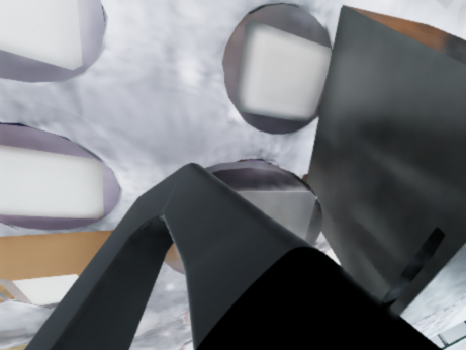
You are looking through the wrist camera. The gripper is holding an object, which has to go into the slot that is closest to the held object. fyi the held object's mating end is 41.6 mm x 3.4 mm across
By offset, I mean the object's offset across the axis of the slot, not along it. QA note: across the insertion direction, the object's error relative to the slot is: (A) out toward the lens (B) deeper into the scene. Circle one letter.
B
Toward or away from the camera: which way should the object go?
Toward the camera
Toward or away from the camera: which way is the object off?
Away from the camera
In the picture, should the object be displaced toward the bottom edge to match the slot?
Yes
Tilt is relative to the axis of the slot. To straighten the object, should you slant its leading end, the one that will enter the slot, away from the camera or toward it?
away
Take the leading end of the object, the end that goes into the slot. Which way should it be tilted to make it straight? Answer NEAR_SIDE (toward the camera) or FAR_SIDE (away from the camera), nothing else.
FAR_SIDE
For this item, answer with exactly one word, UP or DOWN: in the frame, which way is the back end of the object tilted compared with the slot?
UP
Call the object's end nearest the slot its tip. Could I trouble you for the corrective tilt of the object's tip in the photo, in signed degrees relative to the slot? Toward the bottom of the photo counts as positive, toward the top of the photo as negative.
-4.0°
